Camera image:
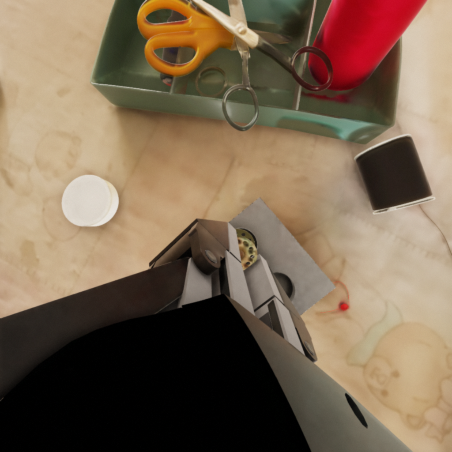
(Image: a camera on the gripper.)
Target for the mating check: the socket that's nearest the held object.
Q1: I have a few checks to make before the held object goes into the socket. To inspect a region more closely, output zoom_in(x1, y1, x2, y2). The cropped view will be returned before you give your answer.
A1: zoom_in(180, 190, 280, 290)
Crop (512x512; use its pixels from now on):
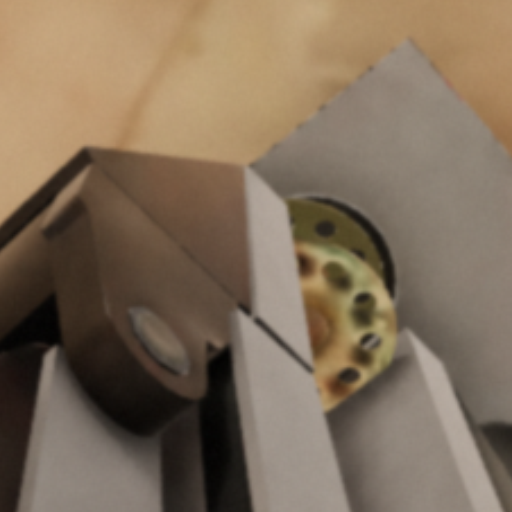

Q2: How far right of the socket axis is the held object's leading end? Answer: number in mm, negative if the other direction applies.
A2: -2

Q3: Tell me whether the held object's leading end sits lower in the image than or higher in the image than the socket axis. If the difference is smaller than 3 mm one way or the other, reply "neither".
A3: neither
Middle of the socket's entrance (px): [313, 279]
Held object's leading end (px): [294, 282]
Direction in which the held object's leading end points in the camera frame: [0.05, -0.36, 0.93]

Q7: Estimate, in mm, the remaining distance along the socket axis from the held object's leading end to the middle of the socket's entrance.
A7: Can't tell exactly from nearly end-on: about 12 to 27 mm. A side view would settle it.
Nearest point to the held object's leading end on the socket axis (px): [312, 283]
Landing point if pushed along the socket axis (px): [297, 278]
